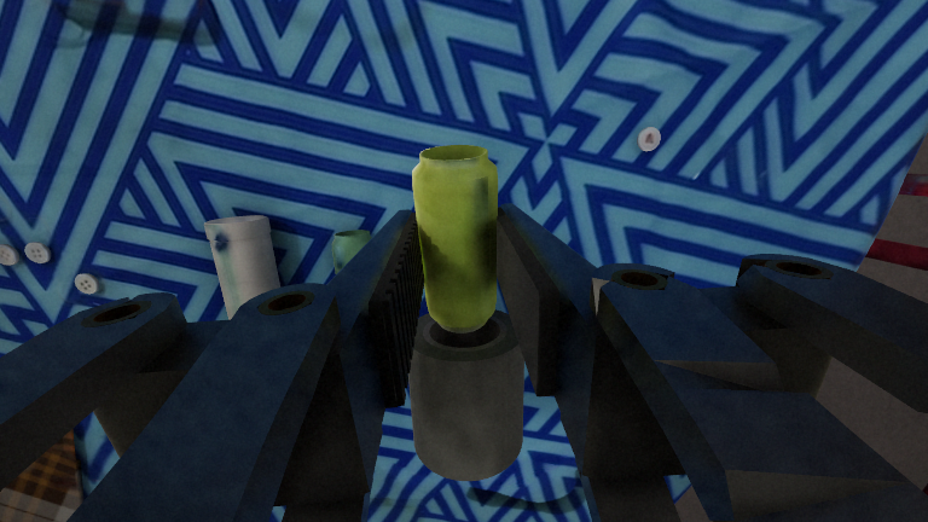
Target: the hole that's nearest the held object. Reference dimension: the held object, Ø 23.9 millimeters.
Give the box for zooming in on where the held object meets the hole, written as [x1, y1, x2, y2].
[300, 90, 570, 360]
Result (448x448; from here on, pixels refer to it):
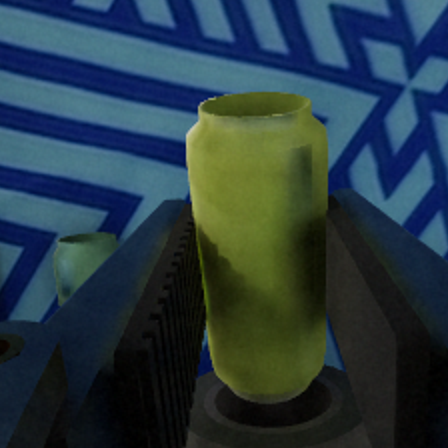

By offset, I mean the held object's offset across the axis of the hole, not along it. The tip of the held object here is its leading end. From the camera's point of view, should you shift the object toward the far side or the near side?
The near side

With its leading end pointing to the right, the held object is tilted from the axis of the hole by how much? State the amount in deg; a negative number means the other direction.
1

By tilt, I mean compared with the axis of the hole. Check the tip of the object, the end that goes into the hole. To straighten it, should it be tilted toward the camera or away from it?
Toward the camera

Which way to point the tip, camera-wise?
Toward the camera.

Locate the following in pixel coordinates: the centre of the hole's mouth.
[273, 397]

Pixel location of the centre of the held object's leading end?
[269, 373]

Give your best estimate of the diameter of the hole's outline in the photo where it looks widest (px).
118 px

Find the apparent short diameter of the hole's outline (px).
55 px

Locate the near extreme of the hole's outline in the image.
[274, 427]

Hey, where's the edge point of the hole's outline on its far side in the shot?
[272, 372]

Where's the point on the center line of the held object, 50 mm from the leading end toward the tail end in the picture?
[256, 141]

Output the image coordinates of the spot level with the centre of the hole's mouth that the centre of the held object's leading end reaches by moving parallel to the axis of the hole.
[269, 391]

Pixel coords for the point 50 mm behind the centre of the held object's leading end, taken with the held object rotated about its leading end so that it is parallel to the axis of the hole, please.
[261, 130]

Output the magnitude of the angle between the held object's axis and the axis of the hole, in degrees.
15 deg
